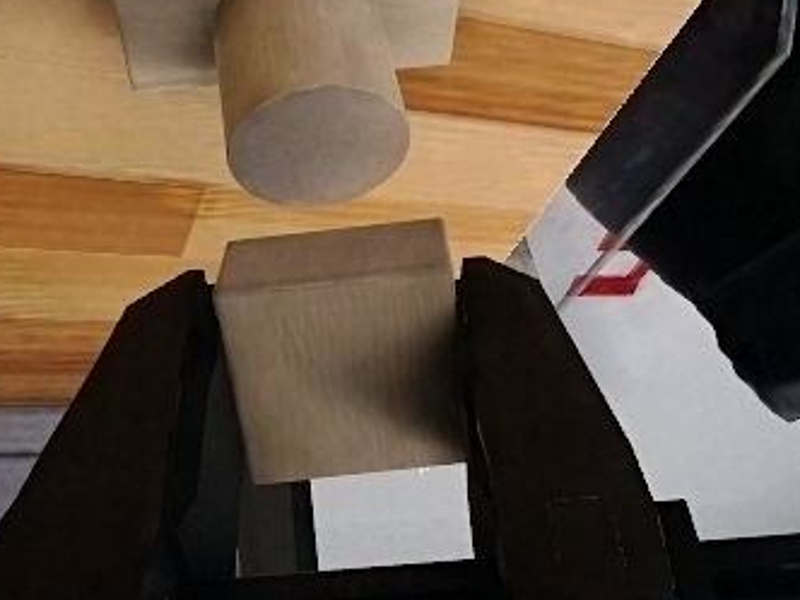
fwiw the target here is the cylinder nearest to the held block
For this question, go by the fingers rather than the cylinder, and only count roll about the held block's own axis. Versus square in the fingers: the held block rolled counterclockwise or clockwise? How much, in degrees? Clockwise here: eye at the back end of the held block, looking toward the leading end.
counterclockwise, 1.6°
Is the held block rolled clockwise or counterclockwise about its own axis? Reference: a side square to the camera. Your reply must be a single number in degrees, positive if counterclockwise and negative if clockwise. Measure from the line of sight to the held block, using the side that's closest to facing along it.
9.1
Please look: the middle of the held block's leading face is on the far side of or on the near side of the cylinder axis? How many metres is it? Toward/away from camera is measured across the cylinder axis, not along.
far side, 0.0024 m
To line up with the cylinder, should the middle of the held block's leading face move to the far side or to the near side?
near side
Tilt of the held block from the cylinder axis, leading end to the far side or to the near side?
far side
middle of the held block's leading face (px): (349, 323)
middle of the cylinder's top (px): (320, 151)
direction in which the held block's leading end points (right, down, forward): [-0.02, -0.40, 0.91]
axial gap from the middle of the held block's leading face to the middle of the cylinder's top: 0.0303 m
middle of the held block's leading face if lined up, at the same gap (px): (351, 314)
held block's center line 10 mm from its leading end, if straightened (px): (360, 386)
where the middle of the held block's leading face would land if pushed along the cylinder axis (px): (319, 161)
